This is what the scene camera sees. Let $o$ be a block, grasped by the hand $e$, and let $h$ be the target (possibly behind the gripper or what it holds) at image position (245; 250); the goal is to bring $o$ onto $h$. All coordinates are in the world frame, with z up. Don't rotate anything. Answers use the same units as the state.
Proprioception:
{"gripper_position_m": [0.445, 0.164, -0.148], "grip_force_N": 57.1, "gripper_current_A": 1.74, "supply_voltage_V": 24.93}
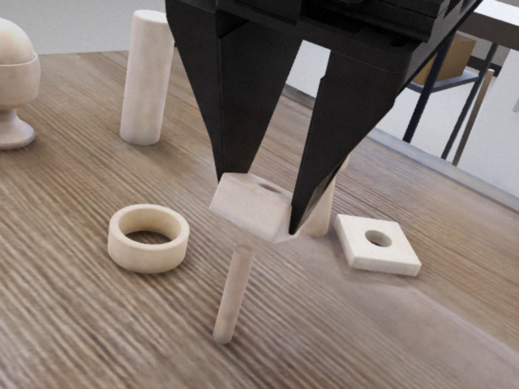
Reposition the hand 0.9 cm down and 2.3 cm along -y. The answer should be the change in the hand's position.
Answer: [0.000, -0.023, -0.009]
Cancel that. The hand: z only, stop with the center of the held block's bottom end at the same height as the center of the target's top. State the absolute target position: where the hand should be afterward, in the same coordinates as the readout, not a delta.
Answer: [0.445, 0.164, -0.159]
